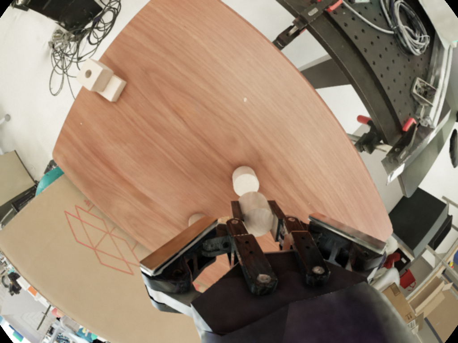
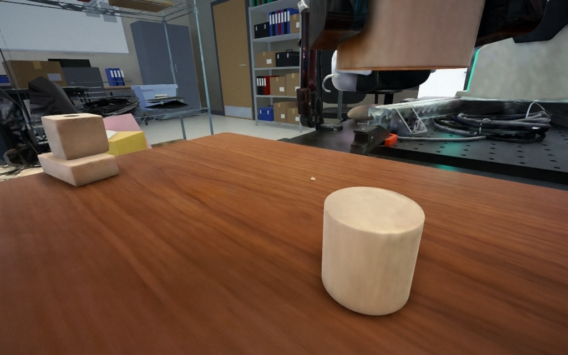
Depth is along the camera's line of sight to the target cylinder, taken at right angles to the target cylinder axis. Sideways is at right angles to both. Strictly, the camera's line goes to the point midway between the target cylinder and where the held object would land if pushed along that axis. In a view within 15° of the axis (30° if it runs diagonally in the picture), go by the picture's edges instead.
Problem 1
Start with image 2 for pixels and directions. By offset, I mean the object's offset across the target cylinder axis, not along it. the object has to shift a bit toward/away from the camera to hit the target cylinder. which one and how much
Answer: away, 2 mm
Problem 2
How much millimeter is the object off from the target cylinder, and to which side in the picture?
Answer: 2 mm to the right
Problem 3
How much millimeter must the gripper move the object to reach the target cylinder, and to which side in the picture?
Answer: 2 mm to the left
